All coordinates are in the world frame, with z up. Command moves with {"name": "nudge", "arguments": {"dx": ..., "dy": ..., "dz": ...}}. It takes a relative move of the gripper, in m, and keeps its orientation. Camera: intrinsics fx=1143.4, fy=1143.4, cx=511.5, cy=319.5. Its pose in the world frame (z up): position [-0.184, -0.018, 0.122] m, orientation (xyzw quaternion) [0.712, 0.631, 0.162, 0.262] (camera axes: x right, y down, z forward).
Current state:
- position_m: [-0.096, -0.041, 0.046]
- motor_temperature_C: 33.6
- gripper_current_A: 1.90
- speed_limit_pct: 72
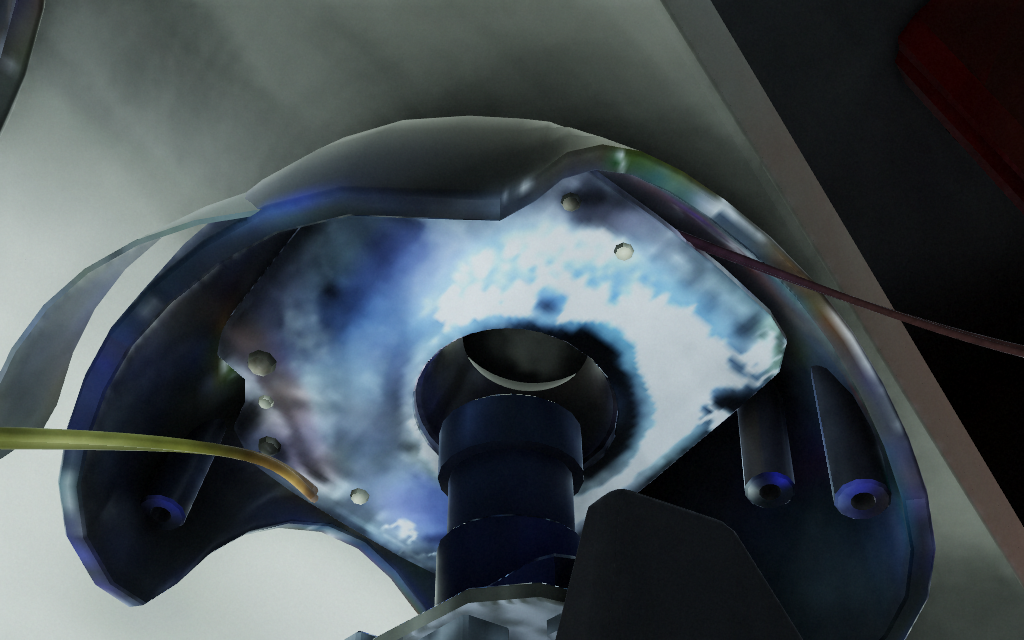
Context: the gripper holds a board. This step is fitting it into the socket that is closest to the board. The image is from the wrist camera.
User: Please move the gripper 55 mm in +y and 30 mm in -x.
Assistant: {"name": "nudge", "arguments": {"dx": -0.030, "dy": 0.055, "dz": 0.000}}
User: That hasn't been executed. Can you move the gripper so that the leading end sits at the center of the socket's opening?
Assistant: {"name": "nudge", "arguments": {"dx": 0.000, "dy": 0.000, "dz": -0.003}}
